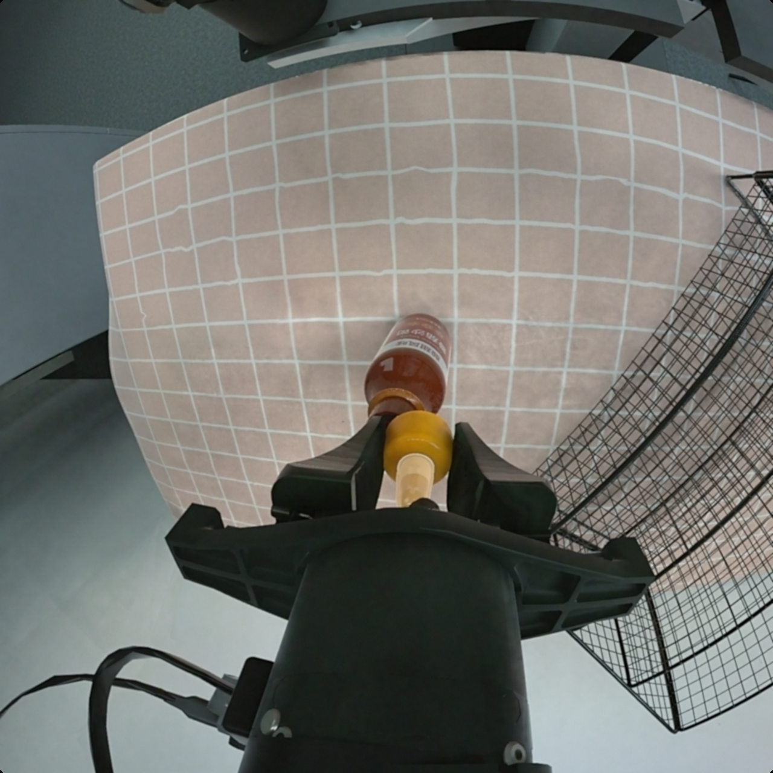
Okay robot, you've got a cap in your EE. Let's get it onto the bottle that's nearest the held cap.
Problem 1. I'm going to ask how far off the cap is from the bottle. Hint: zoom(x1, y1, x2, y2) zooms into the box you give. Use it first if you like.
zoom(310, 350, 500, 540)
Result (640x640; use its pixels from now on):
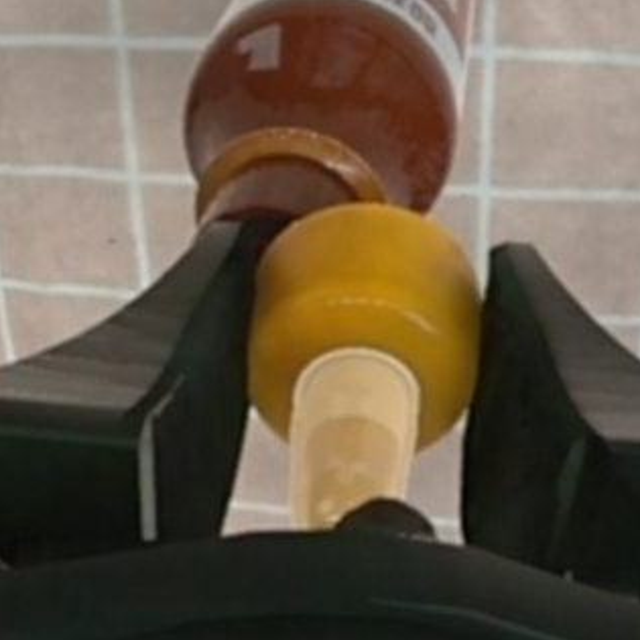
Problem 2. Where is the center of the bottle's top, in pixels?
(266, 280)
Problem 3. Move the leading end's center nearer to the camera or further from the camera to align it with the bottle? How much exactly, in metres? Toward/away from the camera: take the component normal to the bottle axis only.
0.0048 m further
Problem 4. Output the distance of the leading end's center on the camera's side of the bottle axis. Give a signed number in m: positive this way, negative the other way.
0.0048
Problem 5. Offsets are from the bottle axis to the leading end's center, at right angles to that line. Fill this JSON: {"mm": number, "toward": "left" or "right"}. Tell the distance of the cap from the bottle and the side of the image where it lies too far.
{"mm": 14.5, "toward": "right"}
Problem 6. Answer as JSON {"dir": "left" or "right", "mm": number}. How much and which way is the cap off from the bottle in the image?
{"dir": "right", "mm": 14.5}
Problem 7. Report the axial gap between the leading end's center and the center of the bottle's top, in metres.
0.0054
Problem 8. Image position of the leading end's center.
(366, 301)
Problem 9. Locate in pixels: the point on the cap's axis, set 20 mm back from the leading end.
(360, 389)
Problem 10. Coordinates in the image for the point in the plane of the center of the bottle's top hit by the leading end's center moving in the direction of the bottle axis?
(371, 281)
